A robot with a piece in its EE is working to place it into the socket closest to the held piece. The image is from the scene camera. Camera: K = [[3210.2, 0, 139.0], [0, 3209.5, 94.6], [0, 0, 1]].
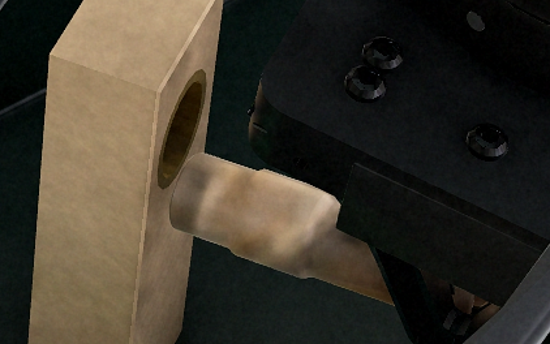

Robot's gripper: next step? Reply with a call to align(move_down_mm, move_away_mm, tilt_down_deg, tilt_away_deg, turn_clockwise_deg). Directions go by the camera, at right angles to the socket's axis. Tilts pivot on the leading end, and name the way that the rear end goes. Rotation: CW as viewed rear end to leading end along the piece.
align(-9.8, 8.6, 0, 1, 0)
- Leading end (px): (182, 189)
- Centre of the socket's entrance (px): (182, 129)
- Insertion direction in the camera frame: [-0.92, -0.32, 0.22]
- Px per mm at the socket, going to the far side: 1.1
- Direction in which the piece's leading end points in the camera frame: [-0.92, -0.32, 0.24]
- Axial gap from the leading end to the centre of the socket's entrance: 5.4 mm
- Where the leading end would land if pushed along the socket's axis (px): (154, 178)
